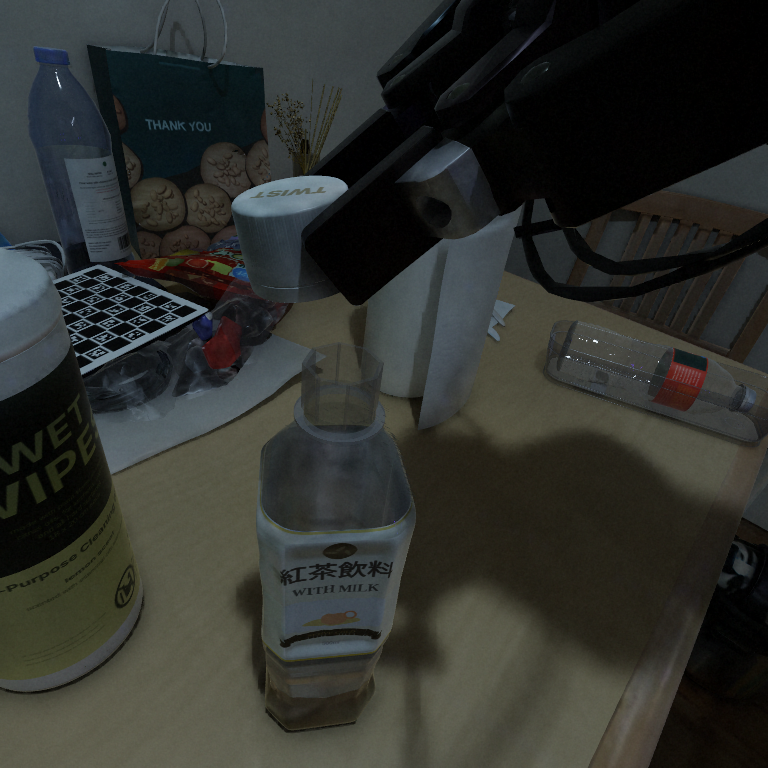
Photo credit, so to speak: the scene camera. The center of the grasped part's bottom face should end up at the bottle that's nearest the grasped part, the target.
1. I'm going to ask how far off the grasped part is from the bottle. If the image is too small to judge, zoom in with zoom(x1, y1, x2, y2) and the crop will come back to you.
zoom(150, 180, 450, 480)
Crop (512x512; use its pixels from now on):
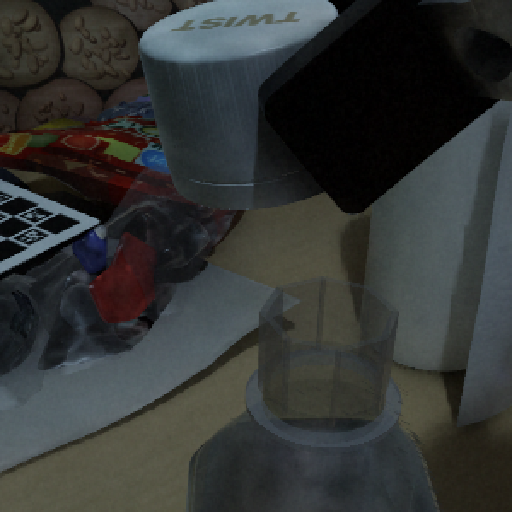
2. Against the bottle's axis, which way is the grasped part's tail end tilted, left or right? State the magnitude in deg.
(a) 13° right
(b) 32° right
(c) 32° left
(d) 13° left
d
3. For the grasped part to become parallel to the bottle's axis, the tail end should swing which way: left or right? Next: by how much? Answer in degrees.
Right, 13°
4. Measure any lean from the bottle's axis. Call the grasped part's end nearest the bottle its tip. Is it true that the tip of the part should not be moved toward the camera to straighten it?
No
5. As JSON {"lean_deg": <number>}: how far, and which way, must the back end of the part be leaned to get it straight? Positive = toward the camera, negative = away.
{"lean_deg": -3}
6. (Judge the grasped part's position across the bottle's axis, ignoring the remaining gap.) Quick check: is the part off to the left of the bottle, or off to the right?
It's off to the left.
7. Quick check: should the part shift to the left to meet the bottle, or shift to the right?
It should shift to the right.
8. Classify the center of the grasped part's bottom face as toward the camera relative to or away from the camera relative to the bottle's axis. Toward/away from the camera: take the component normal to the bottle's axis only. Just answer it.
Toward
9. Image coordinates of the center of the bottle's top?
(330, 312)
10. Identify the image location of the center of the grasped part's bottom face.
(271, 159)
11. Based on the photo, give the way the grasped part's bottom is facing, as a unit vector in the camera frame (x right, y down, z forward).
[0.11, 0.77, 0.62]
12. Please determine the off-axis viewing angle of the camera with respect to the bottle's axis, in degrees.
58°
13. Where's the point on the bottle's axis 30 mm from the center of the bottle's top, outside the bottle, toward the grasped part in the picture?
(342, 163)
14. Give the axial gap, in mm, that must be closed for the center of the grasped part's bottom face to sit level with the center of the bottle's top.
32.3 mm
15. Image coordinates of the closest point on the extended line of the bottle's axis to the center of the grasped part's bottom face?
(343, 151)
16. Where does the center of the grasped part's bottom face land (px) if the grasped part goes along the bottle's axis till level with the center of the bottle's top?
(266, 327)
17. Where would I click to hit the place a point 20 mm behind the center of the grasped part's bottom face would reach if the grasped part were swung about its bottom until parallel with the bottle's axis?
(274, 30)
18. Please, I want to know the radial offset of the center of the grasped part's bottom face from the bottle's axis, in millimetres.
13.4 mm
